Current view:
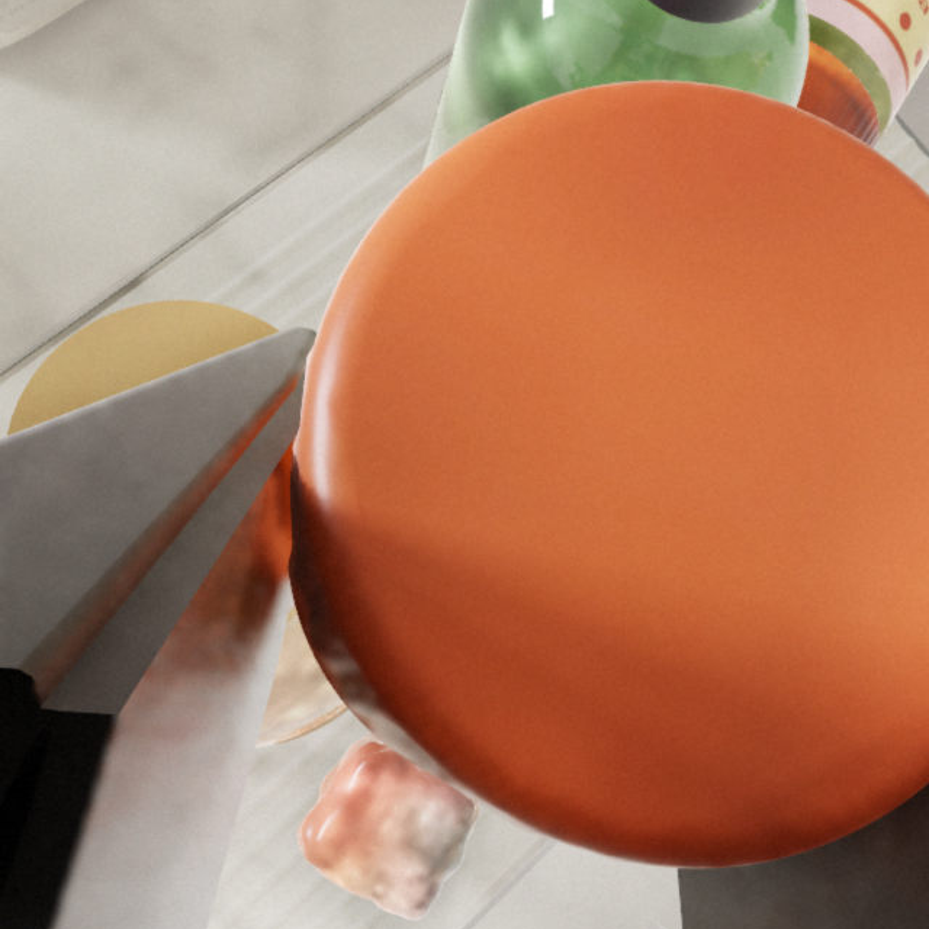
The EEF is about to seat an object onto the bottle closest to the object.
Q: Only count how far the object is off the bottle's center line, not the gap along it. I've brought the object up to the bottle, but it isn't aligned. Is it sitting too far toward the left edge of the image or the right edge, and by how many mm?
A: The right edge, 18.6 mm
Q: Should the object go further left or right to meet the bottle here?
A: left
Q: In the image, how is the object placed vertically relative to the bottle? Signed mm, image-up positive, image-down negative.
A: -6.3 mm
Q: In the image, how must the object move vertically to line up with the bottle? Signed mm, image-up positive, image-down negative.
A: +6.3 mm
